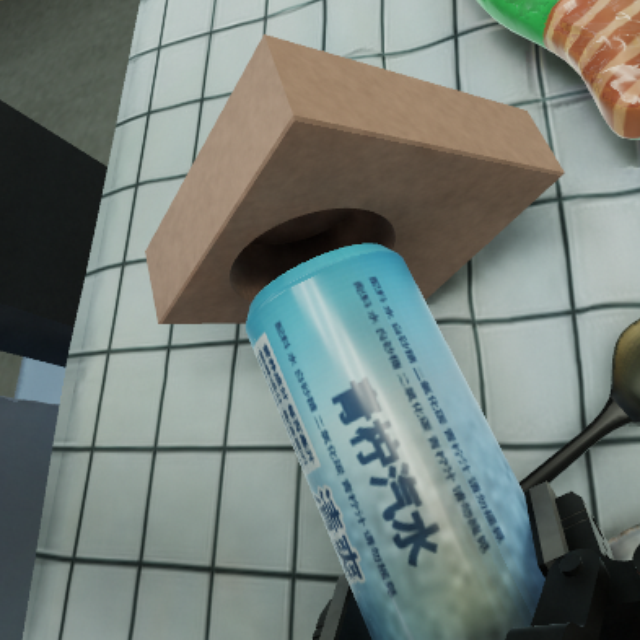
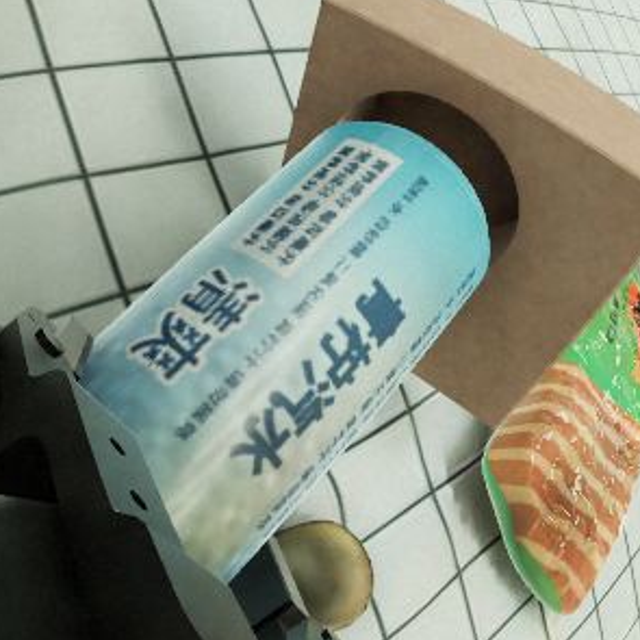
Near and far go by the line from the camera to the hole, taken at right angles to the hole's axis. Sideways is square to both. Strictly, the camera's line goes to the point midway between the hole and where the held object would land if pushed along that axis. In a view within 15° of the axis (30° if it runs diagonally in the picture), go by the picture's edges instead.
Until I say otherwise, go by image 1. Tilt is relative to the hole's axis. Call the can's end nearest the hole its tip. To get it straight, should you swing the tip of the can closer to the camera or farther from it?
farther
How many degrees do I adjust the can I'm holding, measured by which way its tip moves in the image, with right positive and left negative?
6°
